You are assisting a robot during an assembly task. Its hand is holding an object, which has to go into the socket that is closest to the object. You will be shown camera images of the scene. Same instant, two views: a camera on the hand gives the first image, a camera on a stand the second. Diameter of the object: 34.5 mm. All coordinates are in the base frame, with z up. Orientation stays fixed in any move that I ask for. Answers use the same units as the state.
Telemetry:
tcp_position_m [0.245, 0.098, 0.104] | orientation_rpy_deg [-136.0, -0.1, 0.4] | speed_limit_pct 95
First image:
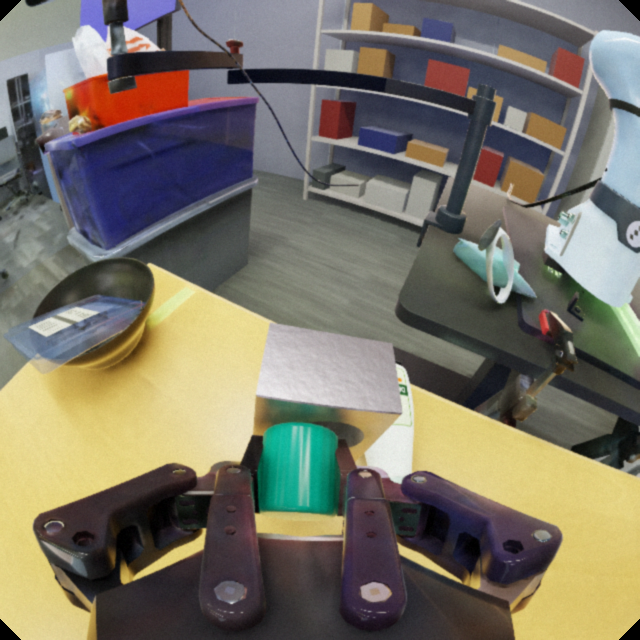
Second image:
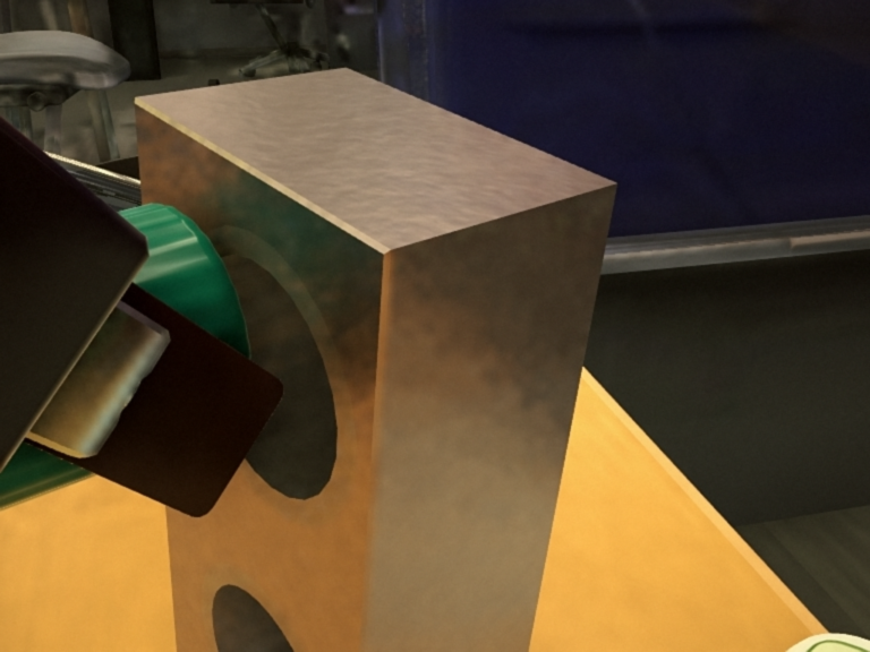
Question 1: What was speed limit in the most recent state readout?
95%
